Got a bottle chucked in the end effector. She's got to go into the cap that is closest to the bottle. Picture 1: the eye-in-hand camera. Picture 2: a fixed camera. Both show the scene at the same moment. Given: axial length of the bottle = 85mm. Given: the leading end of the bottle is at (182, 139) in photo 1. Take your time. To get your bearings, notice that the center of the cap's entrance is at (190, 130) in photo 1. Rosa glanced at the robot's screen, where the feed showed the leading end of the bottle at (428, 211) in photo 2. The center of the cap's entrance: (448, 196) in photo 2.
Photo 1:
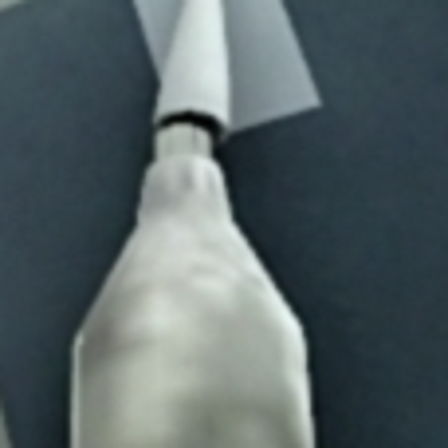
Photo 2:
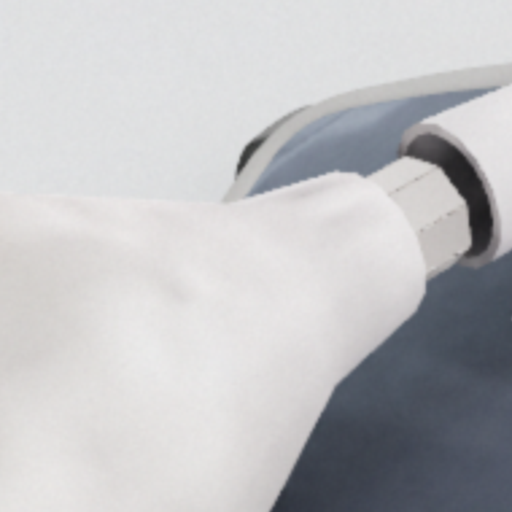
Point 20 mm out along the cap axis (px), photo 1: (183, 214)
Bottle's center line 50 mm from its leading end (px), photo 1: (189, 361)
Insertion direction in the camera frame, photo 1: [0.12, -0.86, 0.50]
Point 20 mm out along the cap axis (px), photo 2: (290, 277)
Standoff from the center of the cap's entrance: 1.5 mm
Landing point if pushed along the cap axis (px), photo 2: (439, 205)
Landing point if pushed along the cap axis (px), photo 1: (183, 133)
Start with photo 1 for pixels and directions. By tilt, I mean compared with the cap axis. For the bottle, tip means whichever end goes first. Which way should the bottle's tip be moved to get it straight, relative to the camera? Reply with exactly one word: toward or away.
toward
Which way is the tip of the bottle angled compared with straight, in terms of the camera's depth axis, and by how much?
Away from the camera, 2°
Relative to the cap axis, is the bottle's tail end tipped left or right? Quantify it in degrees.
Right, 6°
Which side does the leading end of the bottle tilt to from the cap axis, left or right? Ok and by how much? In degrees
Left, 6°
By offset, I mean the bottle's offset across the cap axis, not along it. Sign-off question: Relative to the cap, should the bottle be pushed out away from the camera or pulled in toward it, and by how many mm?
In toward the camera, 1.6 mm
